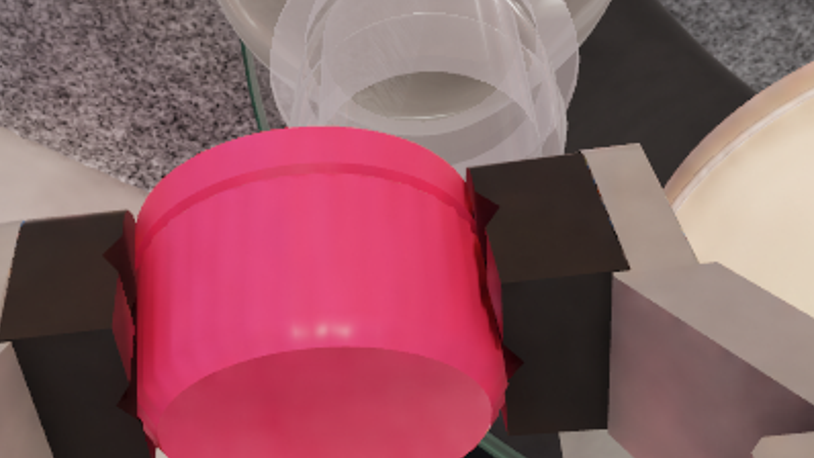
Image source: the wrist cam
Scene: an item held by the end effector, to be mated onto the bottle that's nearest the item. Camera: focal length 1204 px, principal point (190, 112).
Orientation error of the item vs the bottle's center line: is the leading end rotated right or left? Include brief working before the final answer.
Leading end at (303, 234)
10 mm back along its center line: (313, 330)
If it were straight, that would be at (298, 310)
The difference has a component of 13.6 px right
At about 11.72 px/mm, that's 13.6 / 11.72 = 1.2 mm
Its tail end leans asin(1.2 / 10) = 7° that way, so its leading end points left
So: left

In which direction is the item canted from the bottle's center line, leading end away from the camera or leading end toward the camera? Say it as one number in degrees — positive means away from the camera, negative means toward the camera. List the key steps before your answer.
If it were straight, the item would be seen about 40° from end-on
It's seen about 55° from end-on
Its tail end leans 55 - 40 = 15° away from the camera, so its leading end points toward the camera
So: -15

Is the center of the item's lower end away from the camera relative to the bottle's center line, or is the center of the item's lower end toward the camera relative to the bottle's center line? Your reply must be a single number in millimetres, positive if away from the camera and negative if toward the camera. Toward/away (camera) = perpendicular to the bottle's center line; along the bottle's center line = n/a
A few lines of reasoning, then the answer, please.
Leading end at (303, 234), bottle at (427, 165)
Gap along the axis ≈ 10.0 mm
Pushed straight on, it lands at (308, 168)
Its miss has a component of 4.3 px away from the camera
Scale that way ≈ 8.2 px/mm
Offset = 4.3 / 8.2 = 0.5 mm
So: 0.5

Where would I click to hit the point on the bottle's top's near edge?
(431, 52)

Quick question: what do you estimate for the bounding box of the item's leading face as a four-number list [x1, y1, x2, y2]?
[135, 126, 474, 322]

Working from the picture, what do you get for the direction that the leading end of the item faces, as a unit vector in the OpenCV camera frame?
[-0.02, -0.76, 0.65]
